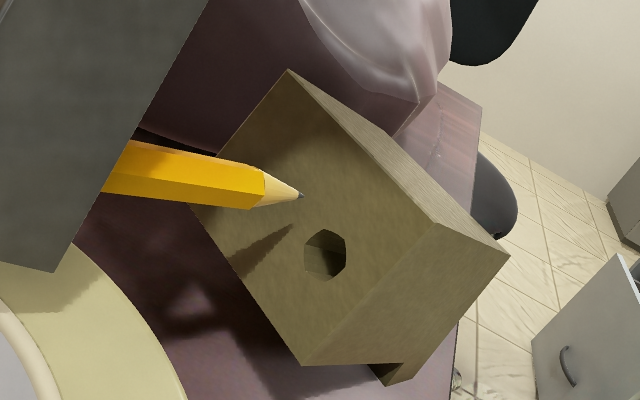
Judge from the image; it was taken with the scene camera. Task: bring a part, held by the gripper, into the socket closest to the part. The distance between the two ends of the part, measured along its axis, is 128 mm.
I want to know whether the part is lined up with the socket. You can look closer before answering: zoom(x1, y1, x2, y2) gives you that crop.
zoom(100, 100, 350, 350)
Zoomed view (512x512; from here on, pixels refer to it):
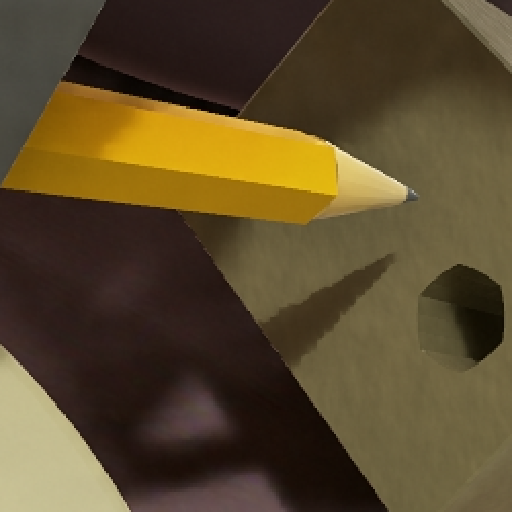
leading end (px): [415, 196]
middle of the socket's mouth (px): [459, 317]
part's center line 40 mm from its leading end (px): [97, 143]
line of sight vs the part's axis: 34°
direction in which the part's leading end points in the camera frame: [0.54, 0.09, 0.84]
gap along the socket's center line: 7.9 mm
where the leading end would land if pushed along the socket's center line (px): [458, 212]
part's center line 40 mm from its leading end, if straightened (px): [109, 83]

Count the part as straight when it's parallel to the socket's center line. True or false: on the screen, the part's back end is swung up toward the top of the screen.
False

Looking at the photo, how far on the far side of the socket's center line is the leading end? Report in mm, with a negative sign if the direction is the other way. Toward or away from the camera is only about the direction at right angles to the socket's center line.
3.8
